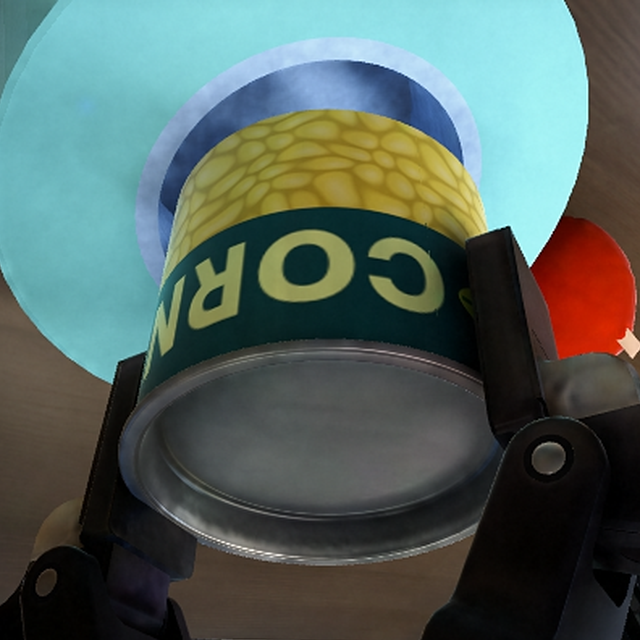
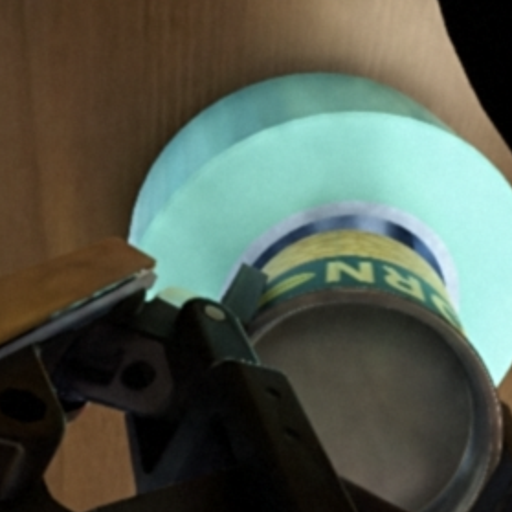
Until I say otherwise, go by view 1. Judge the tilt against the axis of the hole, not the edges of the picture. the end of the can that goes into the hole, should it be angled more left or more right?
left
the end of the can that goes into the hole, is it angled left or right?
right
